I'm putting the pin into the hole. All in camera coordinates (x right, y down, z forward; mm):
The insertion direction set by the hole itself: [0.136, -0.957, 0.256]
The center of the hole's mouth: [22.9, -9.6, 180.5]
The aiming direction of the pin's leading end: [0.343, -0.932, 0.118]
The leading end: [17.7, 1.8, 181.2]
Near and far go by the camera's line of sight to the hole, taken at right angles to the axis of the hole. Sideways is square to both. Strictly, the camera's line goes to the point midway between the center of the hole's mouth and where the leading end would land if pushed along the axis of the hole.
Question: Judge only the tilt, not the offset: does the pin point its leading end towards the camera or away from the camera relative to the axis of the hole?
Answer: Towards

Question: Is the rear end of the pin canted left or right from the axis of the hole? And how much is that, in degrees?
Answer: Left, 12.9°

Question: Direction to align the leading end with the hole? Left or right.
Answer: Right

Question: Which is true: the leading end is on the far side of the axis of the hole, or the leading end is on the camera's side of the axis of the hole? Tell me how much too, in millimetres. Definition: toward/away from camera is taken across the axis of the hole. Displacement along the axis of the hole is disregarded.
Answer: Far side, 3.3 mm
